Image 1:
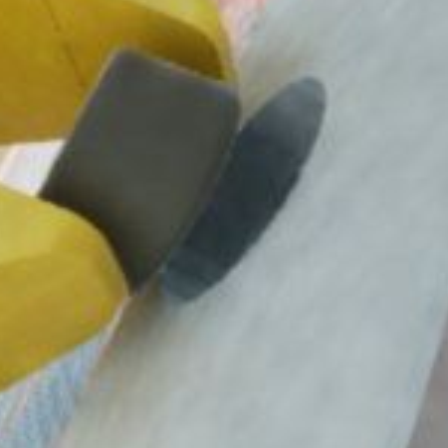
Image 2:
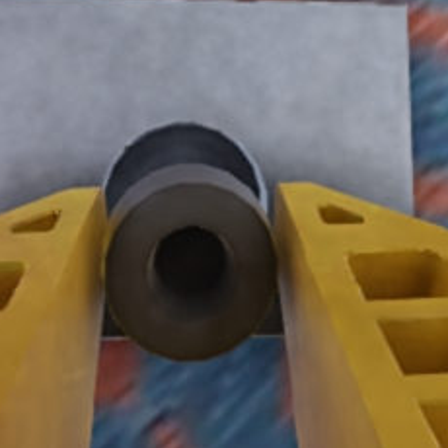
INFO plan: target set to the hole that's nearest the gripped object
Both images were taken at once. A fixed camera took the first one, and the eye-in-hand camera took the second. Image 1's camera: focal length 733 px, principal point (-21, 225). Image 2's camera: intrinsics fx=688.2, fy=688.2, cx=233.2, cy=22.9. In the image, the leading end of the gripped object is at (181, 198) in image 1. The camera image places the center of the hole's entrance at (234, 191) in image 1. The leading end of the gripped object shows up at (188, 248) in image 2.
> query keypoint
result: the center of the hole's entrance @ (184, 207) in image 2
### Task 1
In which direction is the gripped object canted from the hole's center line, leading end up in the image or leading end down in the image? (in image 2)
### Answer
up
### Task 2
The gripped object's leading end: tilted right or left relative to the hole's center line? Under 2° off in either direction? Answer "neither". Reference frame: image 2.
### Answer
neither
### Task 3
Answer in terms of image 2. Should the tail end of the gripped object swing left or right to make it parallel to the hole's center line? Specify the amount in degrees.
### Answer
left, 1°
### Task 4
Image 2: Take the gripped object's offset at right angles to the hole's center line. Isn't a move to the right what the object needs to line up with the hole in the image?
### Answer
No
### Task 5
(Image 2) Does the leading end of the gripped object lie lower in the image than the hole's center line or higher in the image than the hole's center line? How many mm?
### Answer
lower, 6 mm
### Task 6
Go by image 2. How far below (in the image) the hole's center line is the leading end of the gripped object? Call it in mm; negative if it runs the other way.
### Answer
6
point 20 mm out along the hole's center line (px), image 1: (63, 93)
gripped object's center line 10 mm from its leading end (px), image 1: (99, 156)
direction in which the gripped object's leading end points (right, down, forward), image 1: [0.88, 0.46, -0.04]
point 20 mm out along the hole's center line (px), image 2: (187, 222)
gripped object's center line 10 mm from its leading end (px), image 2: (191, 265)
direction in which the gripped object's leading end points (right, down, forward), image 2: [-0.11, 0.09, 0.99]
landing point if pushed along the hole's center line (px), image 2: (187, 245)
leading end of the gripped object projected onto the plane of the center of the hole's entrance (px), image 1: (205, 212)
